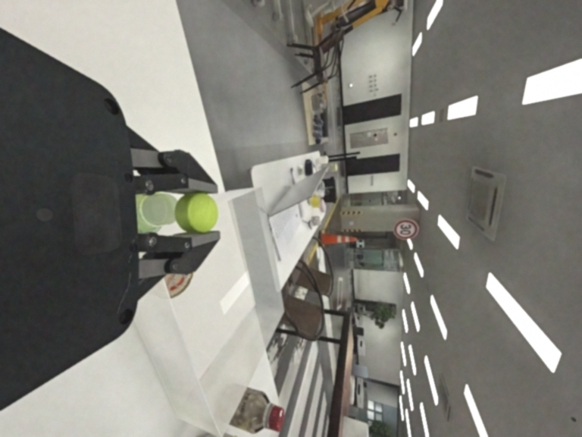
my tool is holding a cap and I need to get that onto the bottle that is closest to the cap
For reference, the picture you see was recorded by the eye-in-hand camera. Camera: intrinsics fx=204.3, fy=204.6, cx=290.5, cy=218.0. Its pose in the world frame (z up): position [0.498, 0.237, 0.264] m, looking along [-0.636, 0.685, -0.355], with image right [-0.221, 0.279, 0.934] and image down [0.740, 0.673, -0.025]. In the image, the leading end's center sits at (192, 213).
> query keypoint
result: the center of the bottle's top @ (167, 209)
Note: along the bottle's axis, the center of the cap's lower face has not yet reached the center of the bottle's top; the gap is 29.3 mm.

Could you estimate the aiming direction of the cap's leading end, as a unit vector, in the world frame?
[-0.04, 0.03, -1.00]

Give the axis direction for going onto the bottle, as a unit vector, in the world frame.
[0.00, 0.00, -1.00]

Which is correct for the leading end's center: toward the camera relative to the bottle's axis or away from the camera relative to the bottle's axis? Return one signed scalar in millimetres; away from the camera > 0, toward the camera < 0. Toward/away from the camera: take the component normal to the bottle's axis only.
-2

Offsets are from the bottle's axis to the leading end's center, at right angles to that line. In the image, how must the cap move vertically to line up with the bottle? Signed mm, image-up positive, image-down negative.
+4 mm

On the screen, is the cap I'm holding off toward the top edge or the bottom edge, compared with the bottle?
bottom
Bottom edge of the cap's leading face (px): (194, 232)
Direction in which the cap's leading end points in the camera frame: [-0.91, 0.02, 0.40]
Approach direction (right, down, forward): [-0.93, 0.03, 0.36]
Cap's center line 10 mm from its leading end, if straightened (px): (203, 212)
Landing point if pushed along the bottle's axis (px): (165, 214)
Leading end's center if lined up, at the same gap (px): (194, 207)
